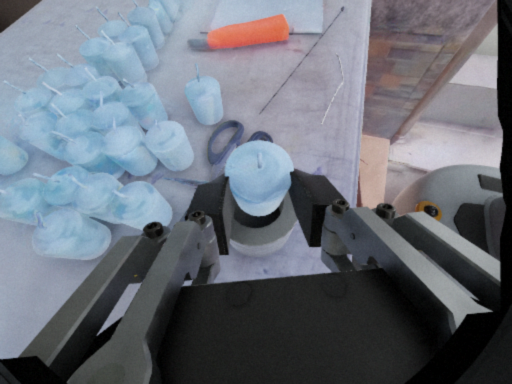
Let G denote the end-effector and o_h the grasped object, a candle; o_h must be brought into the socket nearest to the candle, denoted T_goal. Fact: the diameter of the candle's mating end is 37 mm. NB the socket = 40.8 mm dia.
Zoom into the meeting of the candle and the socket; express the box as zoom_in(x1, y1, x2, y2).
zoom_in(200, 110, 350, 260)
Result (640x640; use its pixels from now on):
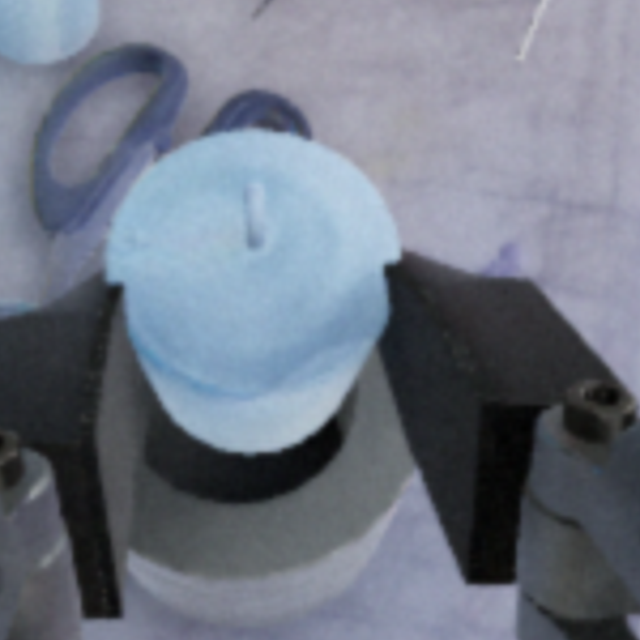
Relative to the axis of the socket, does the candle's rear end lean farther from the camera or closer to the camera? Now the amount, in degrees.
4 degrees closer
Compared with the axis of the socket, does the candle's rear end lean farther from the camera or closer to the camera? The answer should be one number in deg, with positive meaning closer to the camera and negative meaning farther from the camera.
4
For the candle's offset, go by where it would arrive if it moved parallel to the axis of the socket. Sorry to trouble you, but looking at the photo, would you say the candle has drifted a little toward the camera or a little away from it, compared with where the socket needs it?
away
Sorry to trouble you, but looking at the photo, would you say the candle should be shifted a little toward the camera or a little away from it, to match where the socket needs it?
toward
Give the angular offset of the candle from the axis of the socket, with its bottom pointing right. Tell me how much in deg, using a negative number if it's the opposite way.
-1
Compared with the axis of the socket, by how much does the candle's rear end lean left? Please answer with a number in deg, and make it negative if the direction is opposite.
-1
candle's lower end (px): (250, 360)
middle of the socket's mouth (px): (238, 387)
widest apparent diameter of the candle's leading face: 195 px
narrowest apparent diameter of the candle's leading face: 183 px
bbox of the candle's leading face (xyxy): [153, 271, 348, 455]
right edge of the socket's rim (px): (357, 379)
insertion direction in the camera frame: [0.03, 0.42, 0.91]
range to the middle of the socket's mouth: 15.5 cm
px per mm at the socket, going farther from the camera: 5.4
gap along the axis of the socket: 0.0036 m
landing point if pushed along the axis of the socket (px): (251, 368)
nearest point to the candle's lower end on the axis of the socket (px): (237, 379)
